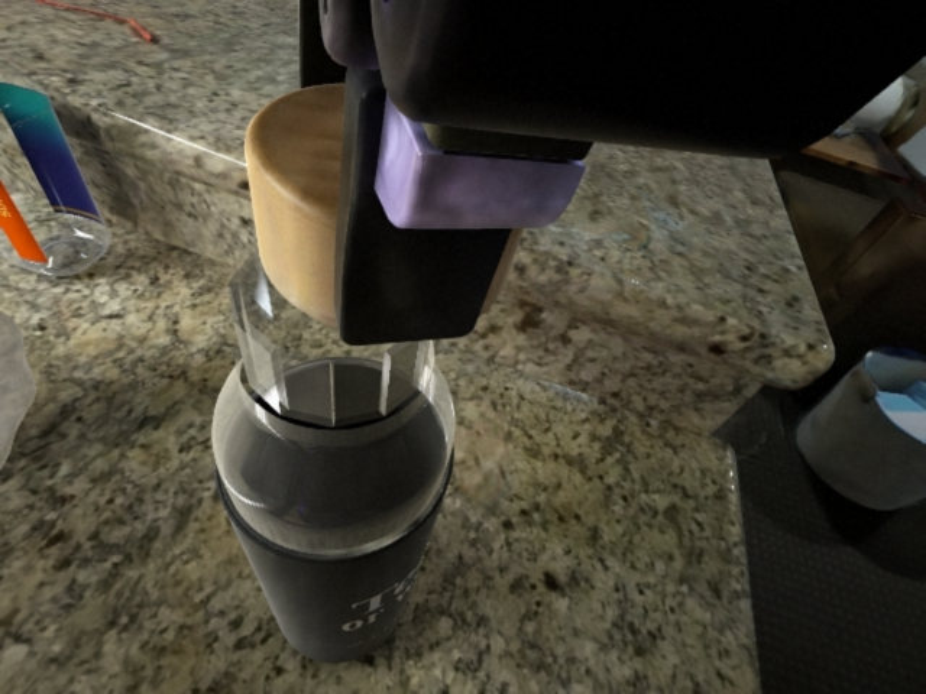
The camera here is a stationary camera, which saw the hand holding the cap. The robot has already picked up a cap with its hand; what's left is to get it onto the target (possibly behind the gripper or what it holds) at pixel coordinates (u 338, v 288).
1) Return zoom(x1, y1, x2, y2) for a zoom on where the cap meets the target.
zoom(100, 30, 540, 470)
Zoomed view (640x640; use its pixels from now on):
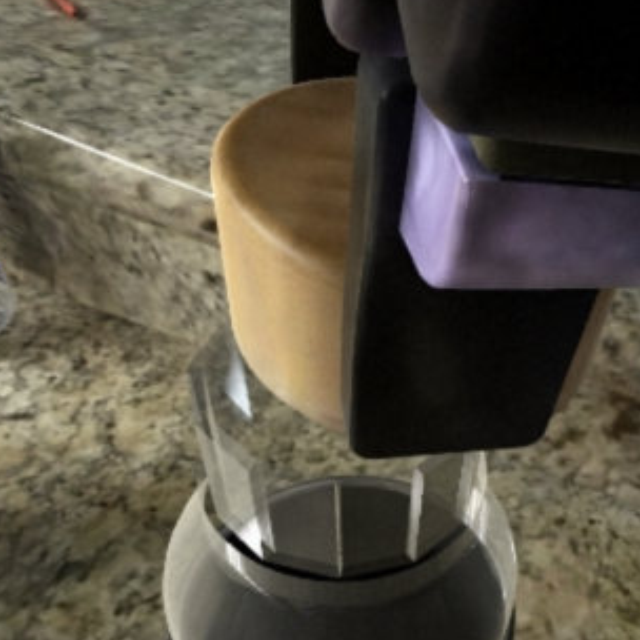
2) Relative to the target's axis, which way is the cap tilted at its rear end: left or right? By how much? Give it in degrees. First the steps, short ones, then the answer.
Lower end at (421, 320)
10 mm back along its center line: (427, 260)
If it were straight, that would be at (426, 259)
The difference has a component of 1.6 px right
At about 7.71 px/mm, that's 1.6 / 7.71 = 0.2 mm
Its rear end leans asin(0.2 / 10) = 1° that way, so its lower end points left
So: right, 1°
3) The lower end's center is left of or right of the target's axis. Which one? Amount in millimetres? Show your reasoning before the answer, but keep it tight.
Lower end at (421, 320), target at (347, 375)
Gap along the axis ≈ 9.3 mm
Pushed straight on, it lands at (417, 370)
Its miss has a component of 69.6 px right
Scale that way ≈ 6.85 px/mm
Offset = 69.6 / 6.85 = 10.2 mm
So: right, 10.2 mm
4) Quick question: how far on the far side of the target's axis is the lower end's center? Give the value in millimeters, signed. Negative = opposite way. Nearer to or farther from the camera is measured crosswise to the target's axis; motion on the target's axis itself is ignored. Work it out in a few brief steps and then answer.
Lower end at (421, 320), target at (347, 375)
Gap along the axis ≈ 9.3 mm
Pushed straight on, it lands at (417, 370)
Its miss has a component of 9.3 px away from the camera
Scale that way ≈ 4.47 px/mm
Offset = 9.3 / 4.47 = 2.1 mm
So: 2.1
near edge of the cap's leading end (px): (423, 452)
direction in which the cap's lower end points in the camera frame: [-0.20, 0.64, 0.74]
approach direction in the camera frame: [-0.18, 0.66, 0.73]
